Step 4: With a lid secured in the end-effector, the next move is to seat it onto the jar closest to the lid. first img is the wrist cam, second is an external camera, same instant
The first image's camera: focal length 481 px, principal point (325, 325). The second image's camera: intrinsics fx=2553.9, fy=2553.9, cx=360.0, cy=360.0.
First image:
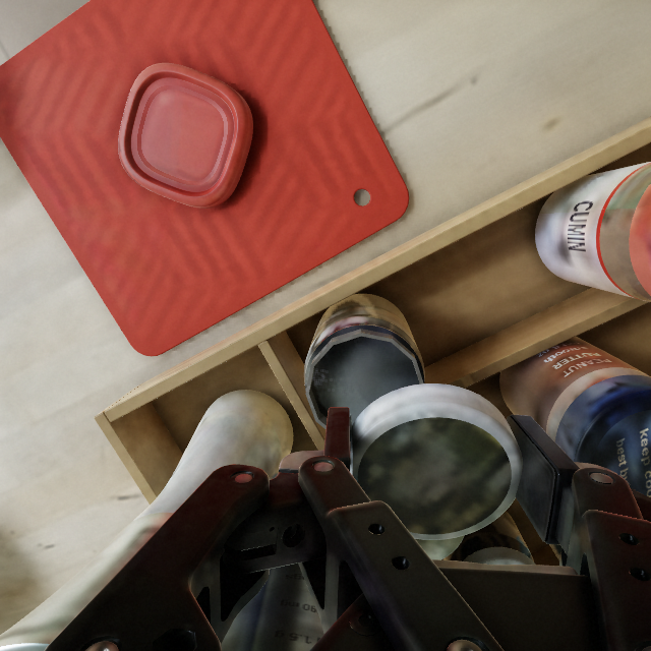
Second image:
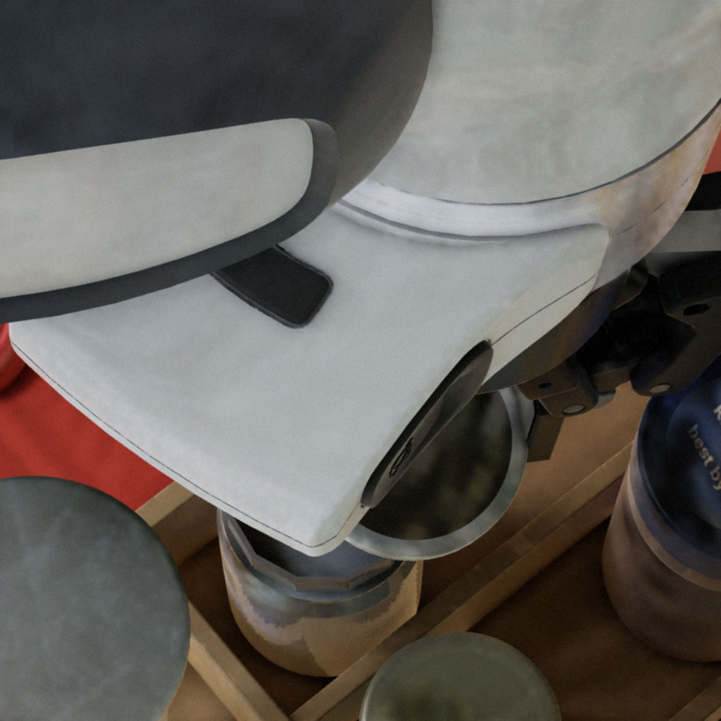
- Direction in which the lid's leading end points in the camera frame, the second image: [-0.05, 0.15, 0.99]
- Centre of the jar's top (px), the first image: (364, 390)
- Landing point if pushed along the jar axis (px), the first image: (414, 407)
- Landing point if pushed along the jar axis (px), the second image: (406, 501)

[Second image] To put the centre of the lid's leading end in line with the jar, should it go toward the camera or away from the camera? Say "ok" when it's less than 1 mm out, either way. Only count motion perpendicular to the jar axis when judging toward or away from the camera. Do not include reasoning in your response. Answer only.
Away

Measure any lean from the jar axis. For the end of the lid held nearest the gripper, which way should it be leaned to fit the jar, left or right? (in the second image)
left

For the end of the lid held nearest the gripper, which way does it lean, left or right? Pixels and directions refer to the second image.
right
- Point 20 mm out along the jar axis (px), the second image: (319, 464)
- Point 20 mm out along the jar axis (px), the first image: (364, 409)
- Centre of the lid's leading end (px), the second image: (408, 444)
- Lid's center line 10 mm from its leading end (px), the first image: (431, 475)
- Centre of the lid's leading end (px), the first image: (427, 453)

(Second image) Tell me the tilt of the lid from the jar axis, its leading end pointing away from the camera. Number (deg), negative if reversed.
14

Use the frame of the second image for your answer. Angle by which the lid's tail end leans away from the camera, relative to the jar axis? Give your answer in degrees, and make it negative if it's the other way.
-14
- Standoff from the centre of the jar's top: 40.8 mm
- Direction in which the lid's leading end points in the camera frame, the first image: [0.07, -0.43, 0.90]
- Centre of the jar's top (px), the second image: (321, 491)

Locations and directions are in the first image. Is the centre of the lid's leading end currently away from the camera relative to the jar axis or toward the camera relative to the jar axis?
Away

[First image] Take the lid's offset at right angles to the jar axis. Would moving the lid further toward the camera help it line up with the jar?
Yes
